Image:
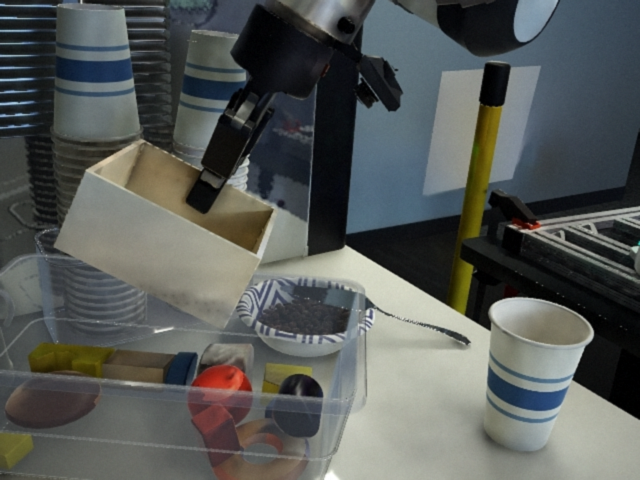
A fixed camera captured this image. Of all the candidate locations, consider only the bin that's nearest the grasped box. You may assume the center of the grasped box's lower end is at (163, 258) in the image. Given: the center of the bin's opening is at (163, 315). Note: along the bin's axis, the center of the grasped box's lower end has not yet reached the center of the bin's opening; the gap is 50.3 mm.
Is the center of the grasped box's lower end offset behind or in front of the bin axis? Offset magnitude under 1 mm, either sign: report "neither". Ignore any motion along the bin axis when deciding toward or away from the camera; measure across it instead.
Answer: behind

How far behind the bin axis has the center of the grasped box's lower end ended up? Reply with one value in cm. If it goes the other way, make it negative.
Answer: 0.27

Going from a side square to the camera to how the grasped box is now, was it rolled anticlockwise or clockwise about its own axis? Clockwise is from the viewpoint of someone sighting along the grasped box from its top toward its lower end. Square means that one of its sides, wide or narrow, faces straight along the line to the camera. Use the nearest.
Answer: clockwise
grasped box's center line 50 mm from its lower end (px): (189, 204)
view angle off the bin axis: 61 degrees
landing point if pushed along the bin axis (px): (164, 314)
